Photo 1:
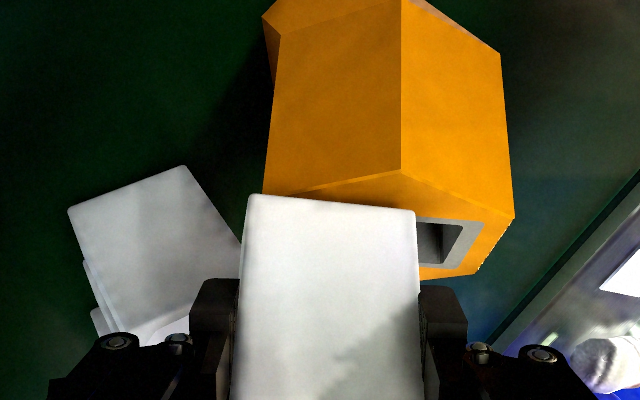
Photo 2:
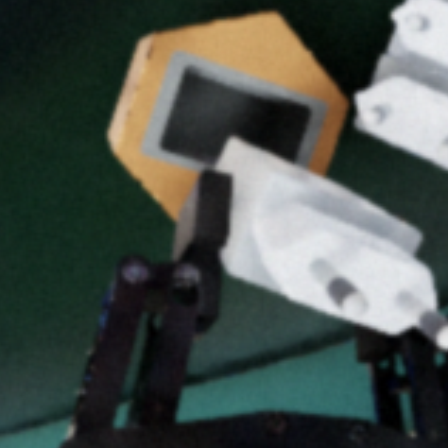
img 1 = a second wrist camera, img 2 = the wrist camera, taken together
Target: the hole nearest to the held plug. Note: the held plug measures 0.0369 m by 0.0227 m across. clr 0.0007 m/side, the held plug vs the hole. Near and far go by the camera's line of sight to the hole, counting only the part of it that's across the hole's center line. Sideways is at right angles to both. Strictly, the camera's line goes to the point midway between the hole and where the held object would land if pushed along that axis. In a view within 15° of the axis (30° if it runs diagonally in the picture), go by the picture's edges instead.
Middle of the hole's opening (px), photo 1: (378, 240)
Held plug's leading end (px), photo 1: (325, 224)
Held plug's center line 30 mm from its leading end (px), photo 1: (322, 351)
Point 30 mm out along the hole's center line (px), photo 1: (376, 356)
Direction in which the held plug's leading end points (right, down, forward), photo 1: [0.02, -0.86, 0.52]
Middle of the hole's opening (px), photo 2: (237, 127)
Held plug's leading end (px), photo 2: (271, 199)
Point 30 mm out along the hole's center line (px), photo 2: (268, 139)
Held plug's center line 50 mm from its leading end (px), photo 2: (332, 256)
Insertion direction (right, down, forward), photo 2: [-0.26, -0.01, 0.97]
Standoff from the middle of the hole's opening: 5 mm
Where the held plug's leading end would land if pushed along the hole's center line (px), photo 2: (267, 196)
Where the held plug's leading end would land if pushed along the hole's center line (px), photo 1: (326, 207)
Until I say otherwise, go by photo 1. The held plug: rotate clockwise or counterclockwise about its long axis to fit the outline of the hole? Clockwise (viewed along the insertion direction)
Counterclockwise
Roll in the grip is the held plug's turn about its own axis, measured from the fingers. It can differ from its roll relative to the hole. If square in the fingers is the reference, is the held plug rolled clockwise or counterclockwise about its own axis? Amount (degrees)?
Clockwise, 9.3°
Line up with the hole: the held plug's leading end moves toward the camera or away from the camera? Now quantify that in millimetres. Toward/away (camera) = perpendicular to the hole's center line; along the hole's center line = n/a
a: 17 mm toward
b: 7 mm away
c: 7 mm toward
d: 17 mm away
d
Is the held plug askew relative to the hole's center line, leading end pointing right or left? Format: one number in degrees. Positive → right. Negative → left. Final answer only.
-2.5
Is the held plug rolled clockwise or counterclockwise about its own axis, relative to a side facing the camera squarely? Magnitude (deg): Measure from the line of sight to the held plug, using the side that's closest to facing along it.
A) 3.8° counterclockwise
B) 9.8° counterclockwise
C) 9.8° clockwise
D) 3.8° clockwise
C
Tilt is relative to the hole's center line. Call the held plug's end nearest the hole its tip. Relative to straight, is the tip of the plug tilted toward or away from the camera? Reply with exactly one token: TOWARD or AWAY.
AWAY
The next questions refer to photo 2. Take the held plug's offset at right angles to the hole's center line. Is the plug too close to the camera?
No.
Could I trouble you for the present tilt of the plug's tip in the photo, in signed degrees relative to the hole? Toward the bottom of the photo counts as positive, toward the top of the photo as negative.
-3.0°
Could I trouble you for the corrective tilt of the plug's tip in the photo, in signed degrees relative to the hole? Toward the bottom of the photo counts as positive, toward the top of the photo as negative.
+3.0°
